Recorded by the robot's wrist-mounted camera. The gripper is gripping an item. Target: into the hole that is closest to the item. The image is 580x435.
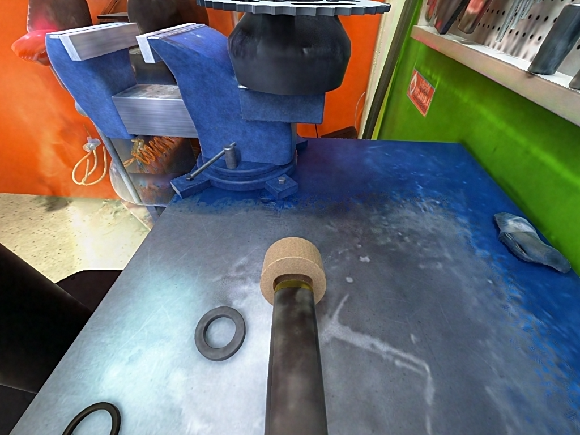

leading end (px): (293, 288)
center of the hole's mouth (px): (293, 285)
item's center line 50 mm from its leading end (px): (295, 344)
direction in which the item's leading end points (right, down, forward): [0.00, -0.38, 0.93]
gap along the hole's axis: 0.4 mm
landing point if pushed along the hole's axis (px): (293, 288)
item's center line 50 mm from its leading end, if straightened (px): (295, 344)
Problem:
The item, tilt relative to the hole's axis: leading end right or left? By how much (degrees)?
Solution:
0°
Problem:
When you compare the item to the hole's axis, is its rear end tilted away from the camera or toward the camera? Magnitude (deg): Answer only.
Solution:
0°
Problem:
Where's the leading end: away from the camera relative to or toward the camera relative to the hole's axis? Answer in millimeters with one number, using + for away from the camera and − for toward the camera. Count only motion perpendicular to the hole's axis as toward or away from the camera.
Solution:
+2.6
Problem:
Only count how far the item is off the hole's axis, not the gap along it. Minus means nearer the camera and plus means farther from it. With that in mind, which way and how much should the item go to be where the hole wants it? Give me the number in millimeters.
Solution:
-2.6 mm
